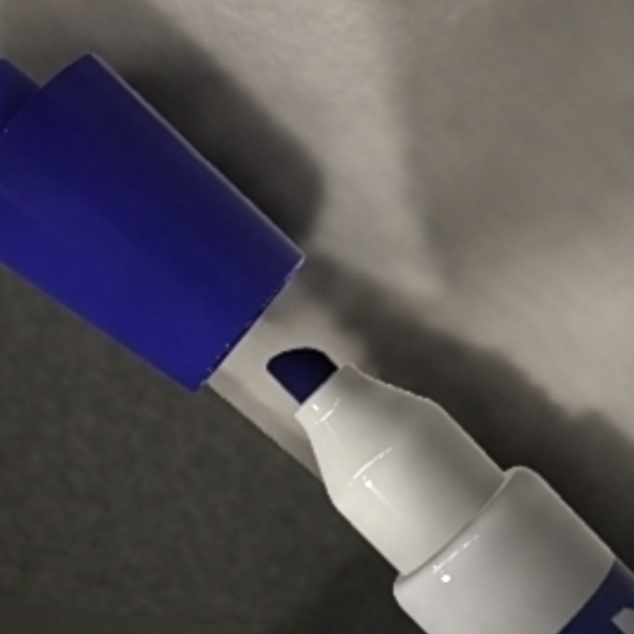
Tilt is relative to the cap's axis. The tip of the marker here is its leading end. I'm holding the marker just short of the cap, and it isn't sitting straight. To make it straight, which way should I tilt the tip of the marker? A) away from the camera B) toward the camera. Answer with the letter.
B
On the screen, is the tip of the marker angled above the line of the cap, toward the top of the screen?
Yes
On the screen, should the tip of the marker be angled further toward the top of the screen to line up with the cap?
No
